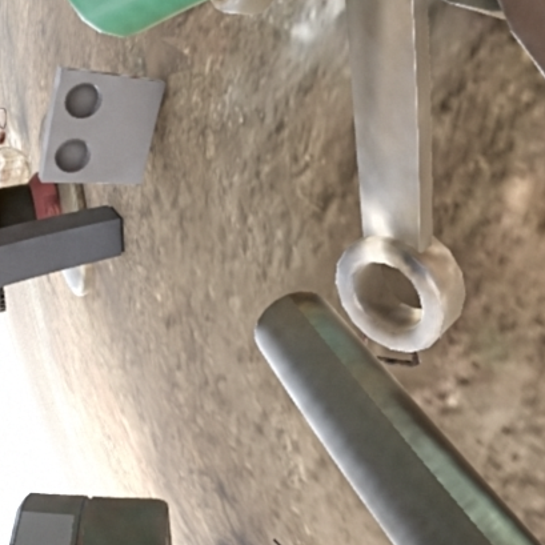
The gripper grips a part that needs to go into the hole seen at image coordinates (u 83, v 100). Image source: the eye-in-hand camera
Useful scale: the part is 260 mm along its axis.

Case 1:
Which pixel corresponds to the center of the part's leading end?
(292, 323)
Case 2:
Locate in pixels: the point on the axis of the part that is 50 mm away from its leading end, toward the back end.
(374, 429)
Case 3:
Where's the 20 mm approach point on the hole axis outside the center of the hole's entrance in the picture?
(90, 106)
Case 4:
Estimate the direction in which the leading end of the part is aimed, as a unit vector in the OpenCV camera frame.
[-0.52, -0.57, 0.64]
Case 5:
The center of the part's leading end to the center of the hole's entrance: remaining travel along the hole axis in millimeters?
Hard to tell at this size: probably 252 to 292 mm. A closer look would help.
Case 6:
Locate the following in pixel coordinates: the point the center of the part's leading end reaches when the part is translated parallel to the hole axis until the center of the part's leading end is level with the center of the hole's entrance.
(78, 123)
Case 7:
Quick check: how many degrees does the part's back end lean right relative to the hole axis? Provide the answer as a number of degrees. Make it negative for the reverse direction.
-10
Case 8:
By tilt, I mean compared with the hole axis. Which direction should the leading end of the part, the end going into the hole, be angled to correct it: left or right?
left
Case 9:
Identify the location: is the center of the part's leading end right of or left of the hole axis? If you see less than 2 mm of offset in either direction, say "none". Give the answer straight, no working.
Left
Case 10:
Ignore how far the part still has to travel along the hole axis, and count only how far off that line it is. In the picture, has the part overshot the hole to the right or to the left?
It has overshot to the left.
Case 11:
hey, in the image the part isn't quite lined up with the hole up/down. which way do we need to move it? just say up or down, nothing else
up
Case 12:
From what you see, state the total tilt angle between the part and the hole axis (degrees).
11°
